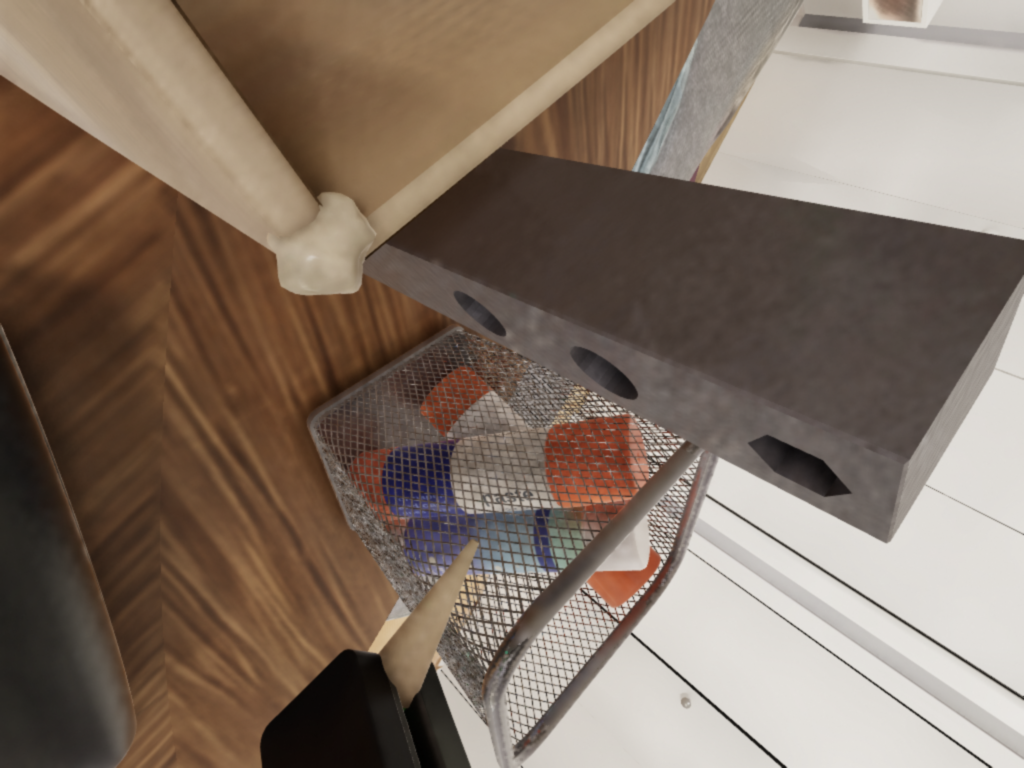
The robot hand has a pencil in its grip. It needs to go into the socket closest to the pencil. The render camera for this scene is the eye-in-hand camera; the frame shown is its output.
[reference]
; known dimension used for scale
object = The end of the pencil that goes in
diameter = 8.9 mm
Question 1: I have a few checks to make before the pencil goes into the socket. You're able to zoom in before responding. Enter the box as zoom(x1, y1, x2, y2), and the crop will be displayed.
zoom(210, 198, 780, 768)
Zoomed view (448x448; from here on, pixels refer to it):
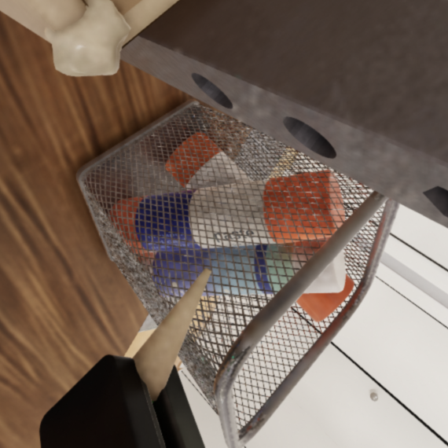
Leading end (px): (208, 269)
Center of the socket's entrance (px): (308, 137)
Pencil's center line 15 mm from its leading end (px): (168, 337)
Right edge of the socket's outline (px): (335, 157)
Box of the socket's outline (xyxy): [282, 116, 336, 158]
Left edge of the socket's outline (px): (282, 118)
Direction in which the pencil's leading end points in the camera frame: [0.51, -0.85, 0.11]
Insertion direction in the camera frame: [0.61, -0.77, 0.18]

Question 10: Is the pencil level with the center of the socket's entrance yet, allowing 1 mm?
No
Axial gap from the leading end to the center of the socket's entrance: 33 mm
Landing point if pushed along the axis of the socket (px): (307, 139)
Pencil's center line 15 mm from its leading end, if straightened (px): (159, 333)

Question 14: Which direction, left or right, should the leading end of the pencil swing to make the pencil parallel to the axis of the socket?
Right

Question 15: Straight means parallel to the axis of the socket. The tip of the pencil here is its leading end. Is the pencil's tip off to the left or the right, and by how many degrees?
The left, 7°

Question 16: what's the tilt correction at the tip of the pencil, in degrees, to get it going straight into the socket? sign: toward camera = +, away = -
-5°

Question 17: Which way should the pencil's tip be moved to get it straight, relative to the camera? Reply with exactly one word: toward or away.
away
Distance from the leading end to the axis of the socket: 2 mm
